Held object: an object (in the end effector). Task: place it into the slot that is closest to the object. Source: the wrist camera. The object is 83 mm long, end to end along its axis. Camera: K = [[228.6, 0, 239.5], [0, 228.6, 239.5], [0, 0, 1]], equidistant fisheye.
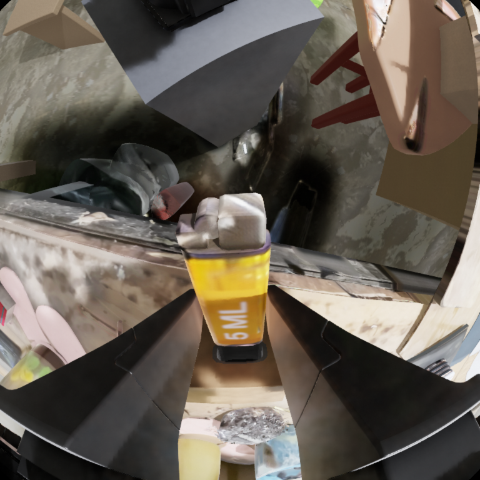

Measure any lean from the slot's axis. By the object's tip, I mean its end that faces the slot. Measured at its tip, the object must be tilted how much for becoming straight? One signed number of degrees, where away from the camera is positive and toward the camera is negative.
-7°
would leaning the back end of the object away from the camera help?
yes
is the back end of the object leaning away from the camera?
no
